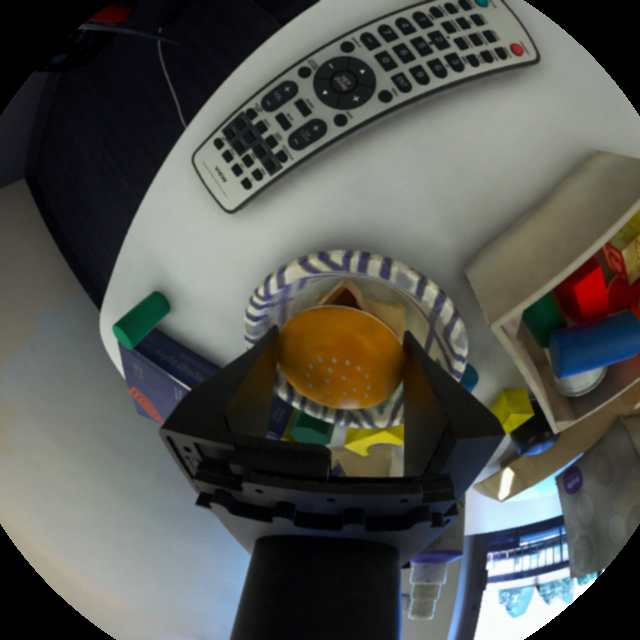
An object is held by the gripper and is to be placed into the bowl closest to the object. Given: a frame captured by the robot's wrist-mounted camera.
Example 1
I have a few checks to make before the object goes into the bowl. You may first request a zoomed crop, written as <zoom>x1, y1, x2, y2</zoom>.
<zoom>160, 120, 550, 510</zoom>
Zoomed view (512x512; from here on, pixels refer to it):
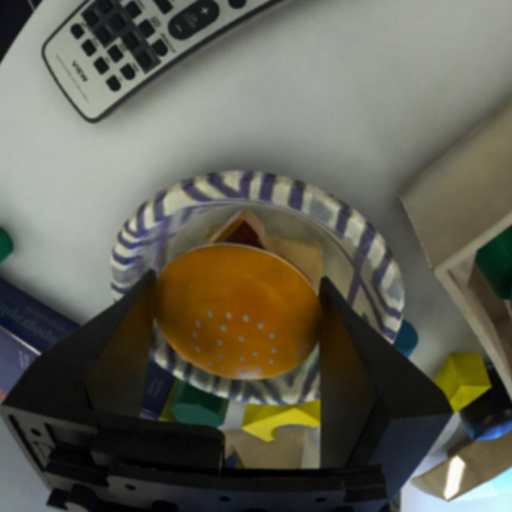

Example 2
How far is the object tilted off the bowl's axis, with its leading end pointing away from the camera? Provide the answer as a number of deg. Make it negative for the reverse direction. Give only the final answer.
-1

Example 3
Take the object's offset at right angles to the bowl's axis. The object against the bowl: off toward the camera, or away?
toward the camera
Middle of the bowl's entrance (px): (246, 323)
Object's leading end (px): (237, 310)
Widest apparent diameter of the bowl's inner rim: 268 px
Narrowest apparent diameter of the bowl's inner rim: 195 px
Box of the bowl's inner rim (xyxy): [122, 198, 384, 398]
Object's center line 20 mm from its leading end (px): (227, 345)
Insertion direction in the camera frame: [0.26, -0.57, 0.78]
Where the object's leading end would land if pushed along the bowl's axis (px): (241, 296)
